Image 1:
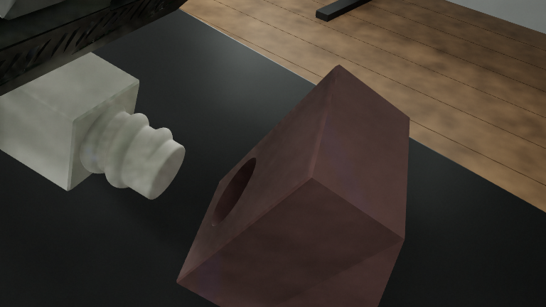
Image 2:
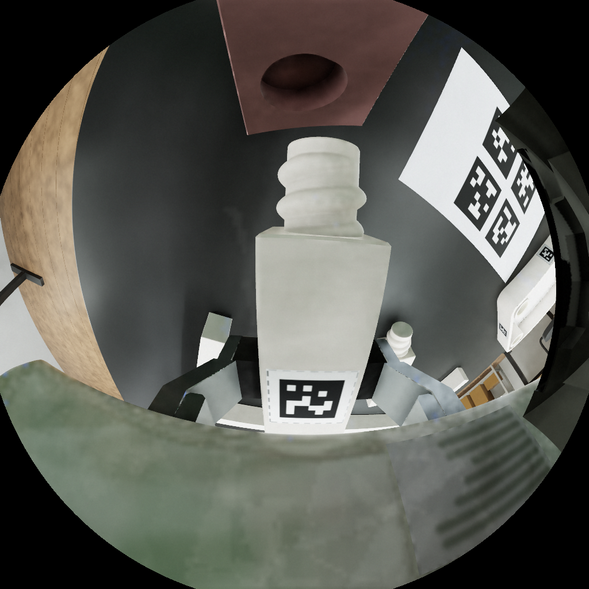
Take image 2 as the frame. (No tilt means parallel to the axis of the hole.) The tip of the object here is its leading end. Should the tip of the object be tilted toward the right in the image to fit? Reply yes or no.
no
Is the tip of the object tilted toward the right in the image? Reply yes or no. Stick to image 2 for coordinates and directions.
yes
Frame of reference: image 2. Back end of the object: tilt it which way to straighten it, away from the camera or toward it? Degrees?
Toward the camera, 12°
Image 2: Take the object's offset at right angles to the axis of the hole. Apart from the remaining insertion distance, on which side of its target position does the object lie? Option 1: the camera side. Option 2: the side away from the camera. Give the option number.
2
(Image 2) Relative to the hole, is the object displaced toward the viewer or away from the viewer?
Away from the viewer
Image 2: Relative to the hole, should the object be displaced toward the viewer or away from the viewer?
Toward the viewer
